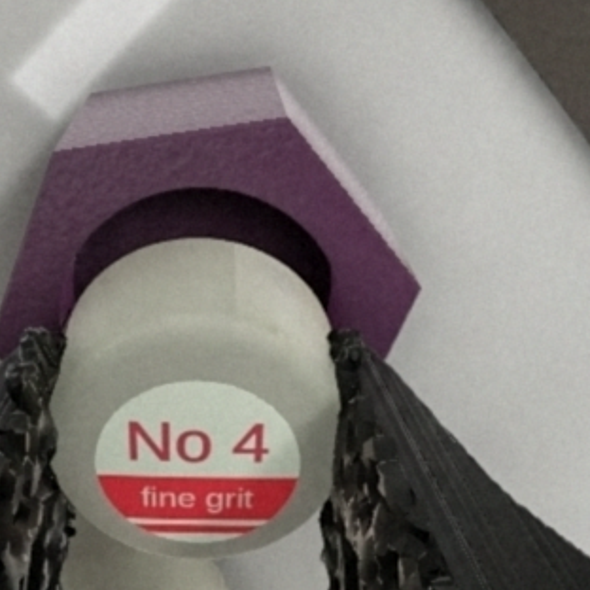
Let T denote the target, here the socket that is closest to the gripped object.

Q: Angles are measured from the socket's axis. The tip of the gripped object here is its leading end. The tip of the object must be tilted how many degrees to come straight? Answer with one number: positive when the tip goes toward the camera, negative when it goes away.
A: -4°
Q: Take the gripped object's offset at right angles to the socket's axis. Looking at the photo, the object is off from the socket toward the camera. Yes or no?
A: No
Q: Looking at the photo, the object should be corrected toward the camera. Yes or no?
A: Yes
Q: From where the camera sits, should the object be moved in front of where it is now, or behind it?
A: in front
